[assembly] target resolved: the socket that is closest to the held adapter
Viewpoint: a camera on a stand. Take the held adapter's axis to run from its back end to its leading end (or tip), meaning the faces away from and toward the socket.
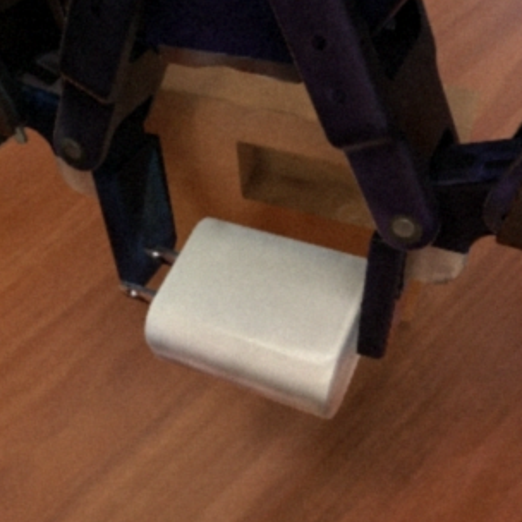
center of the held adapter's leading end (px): (296, 252)
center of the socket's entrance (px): (321, 189)
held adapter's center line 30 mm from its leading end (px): (249, 348)
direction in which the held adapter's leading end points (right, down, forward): [0.41, -0.82, 0.40]
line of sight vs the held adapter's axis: 59.4°
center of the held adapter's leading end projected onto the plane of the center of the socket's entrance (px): (321, 184)
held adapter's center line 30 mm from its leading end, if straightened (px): (260, 351)

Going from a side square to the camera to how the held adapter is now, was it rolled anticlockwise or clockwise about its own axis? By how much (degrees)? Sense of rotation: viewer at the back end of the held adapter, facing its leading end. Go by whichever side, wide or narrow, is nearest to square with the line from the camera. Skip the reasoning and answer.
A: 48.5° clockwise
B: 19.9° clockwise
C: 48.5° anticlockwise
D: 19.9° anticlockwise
D

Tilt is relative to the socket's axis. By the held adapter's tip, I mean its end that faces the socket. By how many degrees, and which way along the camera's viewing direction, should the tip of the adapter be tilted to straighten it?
1.5° away from the camera

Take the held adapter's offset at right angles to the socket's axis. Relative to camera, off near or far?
Near

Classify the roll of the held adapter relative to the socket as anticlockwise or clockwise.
anticlockwise

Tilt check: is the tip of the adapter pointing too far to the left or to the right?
right
